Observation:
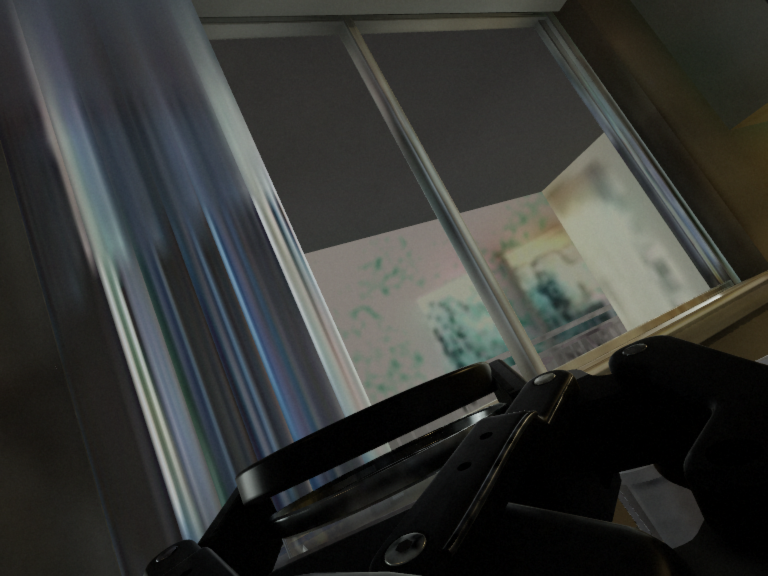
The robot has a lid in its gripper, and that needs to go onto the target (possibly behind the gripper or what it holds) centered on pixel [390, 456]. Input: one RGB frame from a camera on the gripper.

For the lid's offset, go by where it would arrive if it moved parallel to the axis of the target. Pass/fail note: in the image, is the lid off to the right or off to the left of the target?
Off to the left

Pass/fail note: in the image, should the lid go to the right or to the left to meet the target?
To the right
